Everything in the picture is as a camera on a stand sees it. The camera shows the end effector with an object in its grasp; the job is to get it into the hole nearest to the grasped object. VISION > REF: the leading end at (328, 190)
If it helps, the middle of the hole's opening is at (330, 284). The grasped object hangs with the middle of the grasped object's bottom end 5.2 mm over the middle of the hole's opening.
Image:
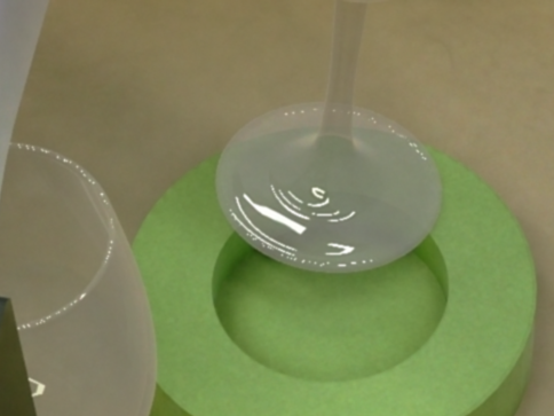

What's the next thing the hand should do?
Swing the object's tail end 5° left and 5° towards the camera, pivoting on its leading end. Move the object 33 mm towards the camera. Then slide it straight in.
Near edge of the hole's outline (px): (331, 382)
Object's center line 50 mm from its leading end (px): (341, 79)
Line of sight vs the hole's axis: 37°
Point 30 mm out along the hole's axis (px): (329, 226)
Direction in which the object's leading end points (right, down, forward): [-0.10, 0.65, 0.75]
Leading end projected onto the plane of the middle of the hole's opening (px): (328, 200)
